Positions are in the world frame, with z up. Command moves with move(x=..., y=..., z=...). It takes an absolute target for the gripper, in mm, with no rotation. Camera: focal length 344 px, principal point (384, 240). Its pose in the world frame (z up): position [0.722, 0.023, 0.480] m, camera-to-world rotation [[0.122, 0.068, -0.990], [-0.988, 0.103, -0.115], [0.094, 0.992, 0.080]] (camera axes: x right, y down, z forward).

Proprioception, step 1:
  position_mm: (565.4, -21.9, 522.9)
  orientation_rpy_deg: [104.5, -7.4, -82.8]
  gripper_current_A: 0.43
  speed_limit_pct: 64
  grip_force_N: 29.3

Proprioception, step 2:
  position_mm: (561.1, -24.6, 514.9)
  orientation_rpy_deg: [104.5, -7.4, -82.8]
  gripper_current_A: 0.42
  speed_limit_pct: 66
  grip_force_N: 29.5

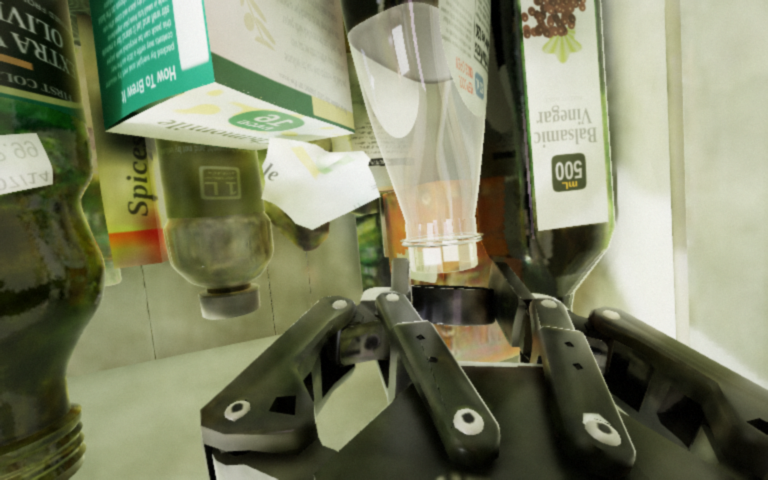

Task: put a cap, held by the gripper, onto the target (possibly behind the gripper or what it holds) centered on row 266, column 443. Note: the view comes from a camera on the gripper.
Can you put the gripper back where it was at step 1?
move(x=565.4, y=-21.9, z=522.9)

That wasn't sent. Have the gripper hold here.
move(x=561.1, y=-24.6, z=514.9)

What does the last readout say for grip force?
29.5 N
